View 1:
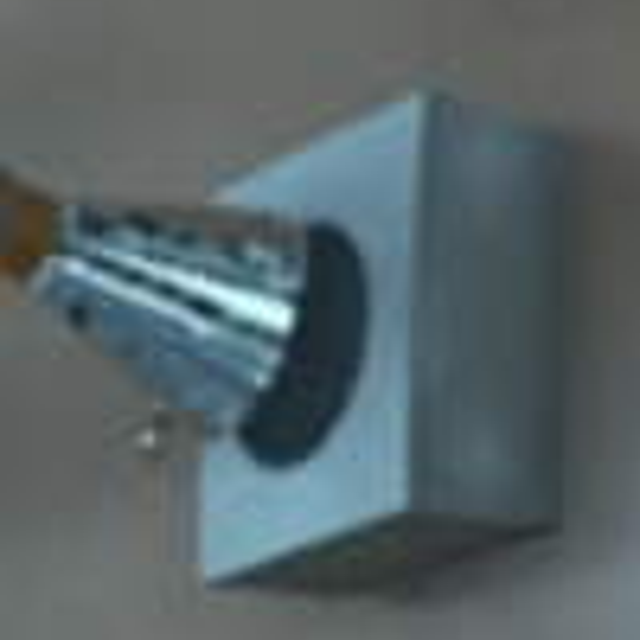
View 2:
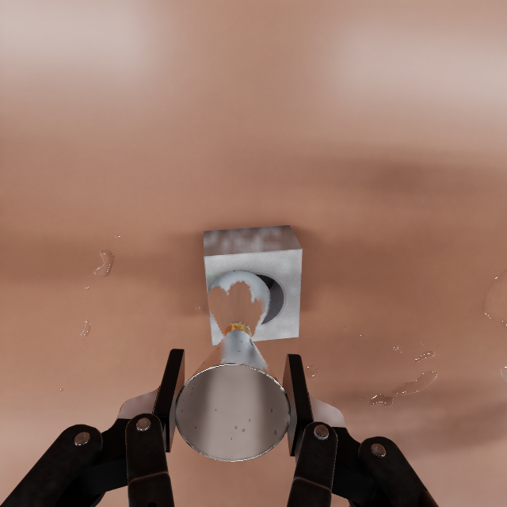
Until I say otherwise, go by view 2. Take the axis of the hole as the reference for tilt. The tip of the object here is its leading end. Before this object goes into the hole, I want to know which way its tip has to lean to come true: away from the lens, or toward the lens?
Toward the lens

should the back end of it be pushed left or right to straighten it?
right

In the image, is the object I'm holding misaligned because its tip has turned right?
Yes

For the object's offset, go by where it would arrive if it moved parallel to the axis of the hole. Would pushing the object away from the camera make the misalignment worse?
No

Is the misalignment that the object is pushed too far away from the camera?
No

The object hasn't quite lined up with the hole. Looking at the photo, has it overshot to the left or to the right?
It has overshot to the left.

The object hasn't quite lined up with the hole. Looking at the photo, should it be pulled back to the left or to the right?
It should be pulled back to the right.
